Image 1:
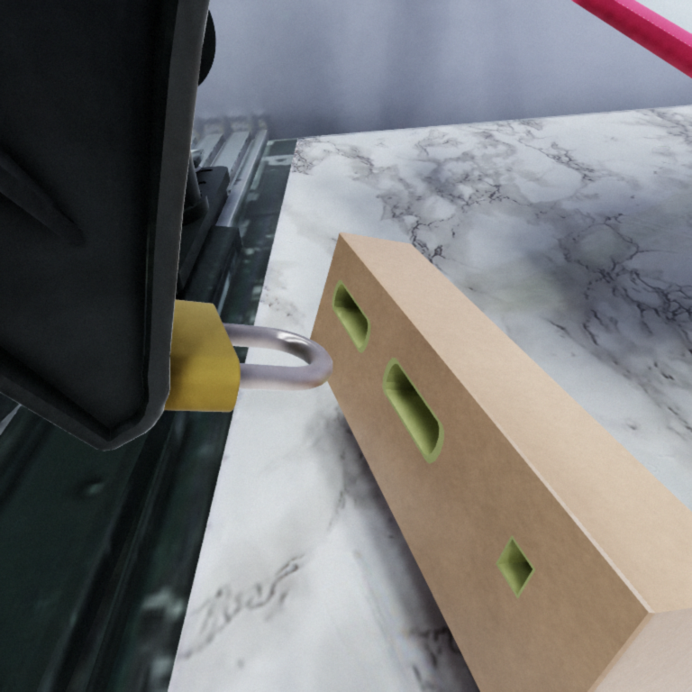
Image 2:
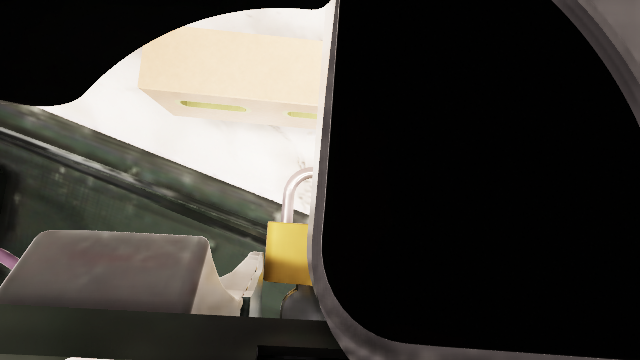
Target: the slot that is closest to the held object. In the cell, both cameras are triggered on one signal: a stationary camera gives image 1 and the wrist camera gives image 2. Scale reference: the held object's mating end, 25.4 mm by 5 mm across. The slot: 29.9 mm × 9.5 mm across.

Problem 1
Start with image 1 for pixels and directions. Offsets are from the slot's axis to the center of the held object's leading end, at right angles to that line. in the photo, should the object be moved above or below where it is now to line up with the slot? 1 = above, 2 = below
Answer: 2
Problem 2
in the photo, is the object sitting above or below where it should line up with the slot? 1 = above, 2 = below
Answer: 1
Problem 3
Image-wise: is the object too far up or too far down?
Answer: Too far up
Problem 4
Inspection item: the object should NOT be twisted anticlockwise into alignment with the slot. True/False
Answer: True
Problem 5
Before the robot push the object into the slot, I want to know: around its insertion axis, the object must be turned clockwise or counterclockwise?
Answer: Clockwise
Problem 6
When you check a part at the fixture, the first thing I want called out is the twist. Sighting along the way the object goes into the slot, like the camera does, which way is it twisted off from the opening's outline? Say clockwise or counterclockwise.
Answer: counterclockwise
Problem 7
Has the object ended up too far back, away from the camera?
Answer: No
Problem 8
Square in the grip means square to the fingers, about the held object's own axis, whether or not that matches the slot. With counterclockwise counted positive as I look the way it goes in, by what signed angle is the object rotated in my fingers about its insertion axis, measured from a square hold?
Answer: 7°
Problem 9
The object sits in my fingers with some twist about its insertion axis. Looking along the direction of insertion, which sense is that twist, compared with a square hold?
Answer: Counterclockwise
